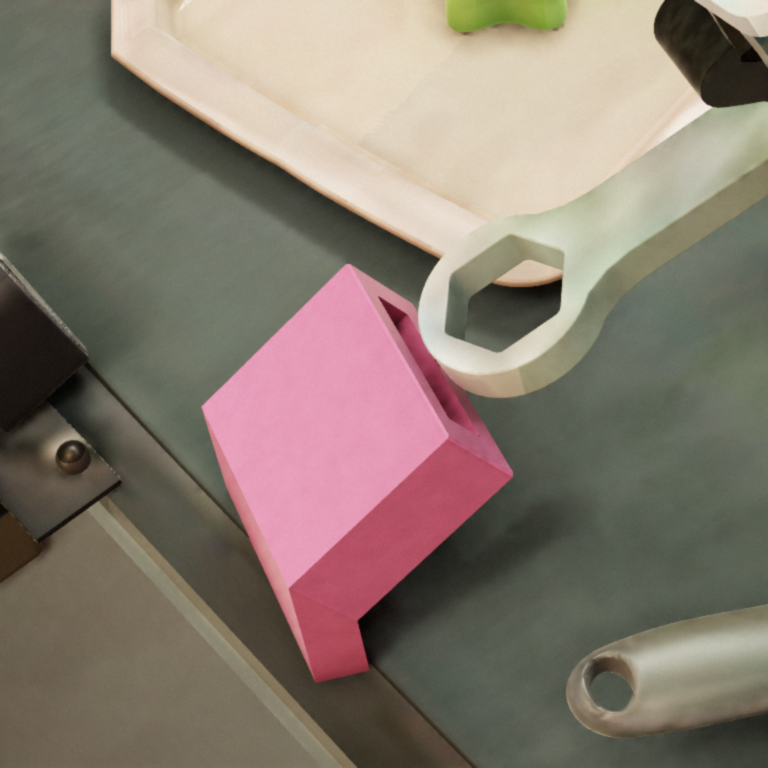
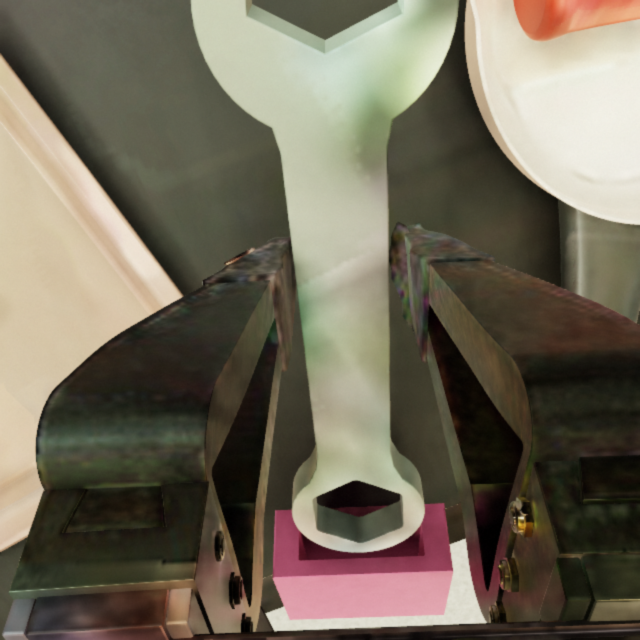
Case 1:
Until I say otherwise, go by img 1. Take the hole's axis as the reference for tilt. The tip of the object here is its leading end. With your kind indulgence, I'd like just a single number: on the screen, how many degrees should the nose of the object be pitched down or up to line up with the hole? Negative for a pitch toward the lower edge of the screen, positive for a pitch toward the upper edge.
-10°
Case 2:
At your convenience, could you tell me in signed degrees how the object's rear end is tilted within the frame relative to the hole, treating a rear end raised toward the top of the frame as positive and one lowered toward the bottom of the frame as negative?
-10°
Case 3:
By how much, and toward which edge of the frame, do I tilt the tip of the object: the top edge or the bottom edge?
10° toward the bottom edge
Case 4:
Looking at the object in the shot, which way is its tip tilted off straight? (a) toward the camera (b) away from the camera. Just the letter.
a
